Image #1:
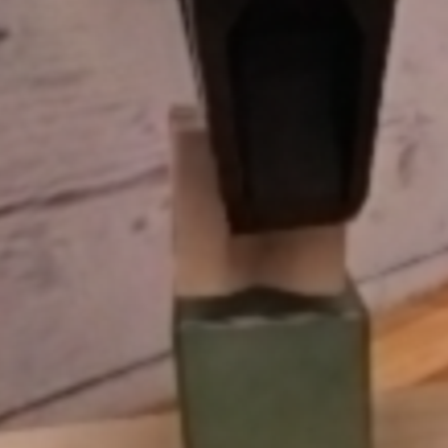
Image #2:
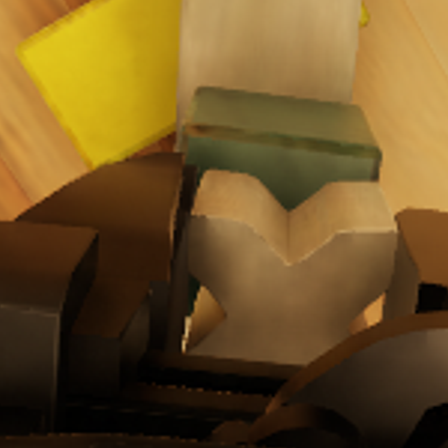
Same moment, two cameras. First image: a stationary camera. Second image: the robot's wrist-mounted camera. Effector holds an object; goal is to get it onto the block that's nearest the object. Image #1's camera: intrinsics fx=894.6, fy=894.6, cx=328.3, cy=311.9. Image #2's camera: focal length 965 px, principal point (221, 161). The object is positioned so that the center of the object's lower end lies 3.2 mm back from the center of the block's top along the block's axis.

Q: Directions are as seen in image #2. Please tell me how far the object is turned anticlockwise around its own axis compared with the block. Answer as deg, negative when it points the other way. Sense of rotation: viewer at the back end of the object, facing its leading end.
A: +2
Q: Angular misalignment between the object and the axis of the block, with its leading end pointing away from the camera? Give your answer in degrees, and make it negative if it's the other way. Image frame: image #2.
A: +4
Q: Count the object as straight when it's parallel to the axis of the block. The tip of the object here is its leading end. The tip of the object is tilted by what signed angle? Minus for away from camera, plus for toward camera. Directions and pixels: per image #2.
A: -4°
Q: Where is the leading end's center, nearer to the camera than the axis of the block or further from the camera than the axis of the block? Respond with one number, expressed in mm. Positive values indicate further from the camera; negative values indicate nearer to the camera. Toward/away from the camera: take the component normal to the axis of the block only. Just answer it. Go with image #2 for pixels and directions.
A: +2
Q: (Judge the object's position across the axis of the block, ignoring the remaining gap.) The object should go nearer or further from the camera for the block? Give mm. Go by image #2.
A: Nearer, 2 mm.
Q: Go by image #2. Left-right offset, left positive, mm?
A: -2 mm
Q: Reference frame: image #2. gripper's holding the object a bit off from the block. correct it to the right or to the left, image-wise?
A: to the left
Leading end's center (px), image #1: (253, 272)
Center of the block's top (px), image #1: (265, 285)
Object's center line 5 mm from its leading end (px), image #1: (253, 241)
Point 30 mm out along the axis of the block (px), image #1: (254, 96)
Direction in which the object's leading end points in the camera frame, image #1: [-0.03, 0.94, 0.34]
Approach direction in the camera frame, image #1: [0.03, 0.93, 0.36]
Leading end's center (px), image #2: (283, 258)
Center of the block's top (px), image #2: (268, 236)
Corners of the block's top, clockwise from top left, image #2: (180, 123), (385, 149), (352, 343), (158, 317)
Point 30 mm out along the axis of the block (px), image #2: (267, 327)
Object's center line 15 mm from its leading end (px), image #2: (284, 295)
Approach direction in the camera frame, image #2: [0.05, -0.27, 0.96]
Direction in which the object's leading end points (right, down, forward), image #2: [0.06, -0.21, 0.98]
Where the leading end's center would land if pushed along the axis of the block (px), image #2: (283, 250)
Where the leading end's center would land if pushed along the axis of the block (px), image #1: (254, 291)
